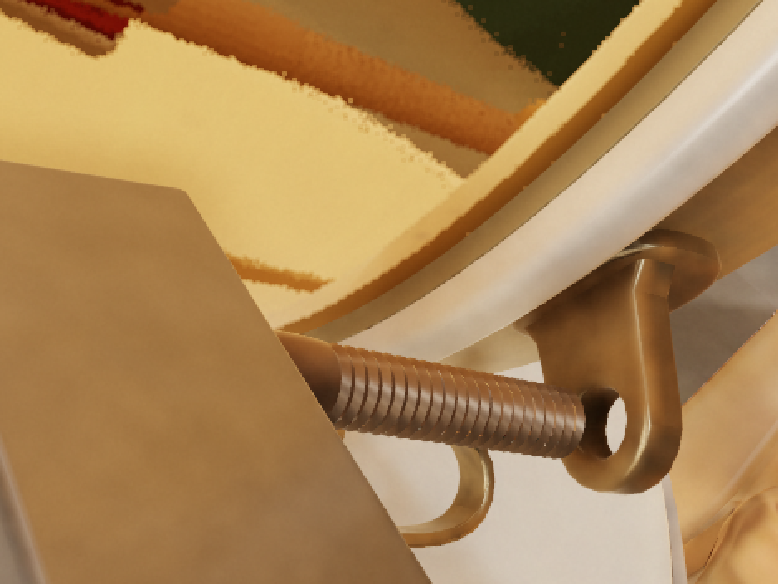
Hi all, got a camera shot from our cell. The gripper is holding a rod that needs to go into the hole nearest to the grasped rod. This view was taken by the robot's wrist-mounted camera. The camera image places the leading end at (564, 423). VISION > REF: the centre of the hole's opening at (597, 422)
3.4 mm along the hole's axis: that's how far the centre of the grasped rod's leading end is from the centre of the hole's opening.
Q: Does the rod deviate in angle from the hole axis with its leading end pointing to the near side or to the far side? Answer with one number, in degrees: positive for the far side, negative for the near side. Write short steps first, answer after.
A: If it were straight, the rod would be seen about 50° from end-on
It's seen about 44° from end-on
Its tail end leans 50 - 44 = 6° to the near side, so its leading end points to the far side
=> +6
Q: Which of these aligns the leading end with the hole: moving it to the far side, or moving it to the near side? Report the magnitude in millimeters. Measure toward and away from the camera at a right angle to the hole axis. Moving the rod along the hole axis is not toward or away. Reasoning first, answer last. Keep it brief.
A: Leading end at (564, 423), hole at (597, 422)
Gap along the axis ≈ 3.4 mm
Pushed straight in, it lands at (593, 428)
Its miss has a component of 2.4 px to the far side
Scale that way ≈ 7.57 px/mm
Offset = 2.4 / 7.57 = 0.3 mm
=> Near side, 0.3 mm
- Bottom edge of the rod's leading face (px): (558, 459)
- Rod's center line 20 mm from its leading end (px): (380, 393)
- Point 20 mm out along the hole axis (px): (406, 392)
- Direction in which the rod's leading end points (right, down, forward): [0.81, 0.18, 0.55]
